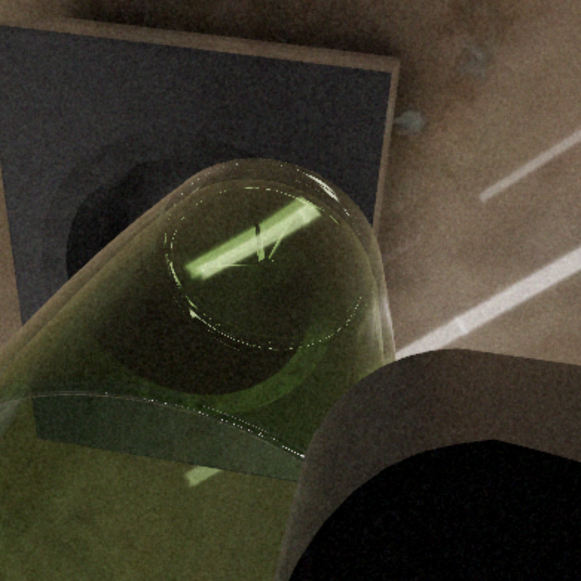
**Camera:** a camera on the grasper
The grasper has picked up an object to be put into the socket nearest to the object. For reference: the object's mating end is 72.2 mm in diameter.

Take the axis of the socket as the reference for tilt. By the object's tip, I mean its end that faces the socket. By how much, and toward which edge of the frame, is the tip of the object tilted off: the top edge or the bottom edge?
12.2° toward the top edge
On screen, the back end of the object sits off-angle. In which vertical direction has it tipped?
Down
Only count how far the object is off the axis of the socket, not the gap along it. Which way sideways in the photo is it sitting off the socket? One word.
right
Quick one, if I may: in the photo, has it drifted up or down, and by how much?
Up, 14 mm
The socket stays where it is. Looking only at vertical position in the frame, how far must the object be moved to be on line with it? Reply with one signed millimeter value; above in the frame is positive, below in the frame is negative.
-14 mm
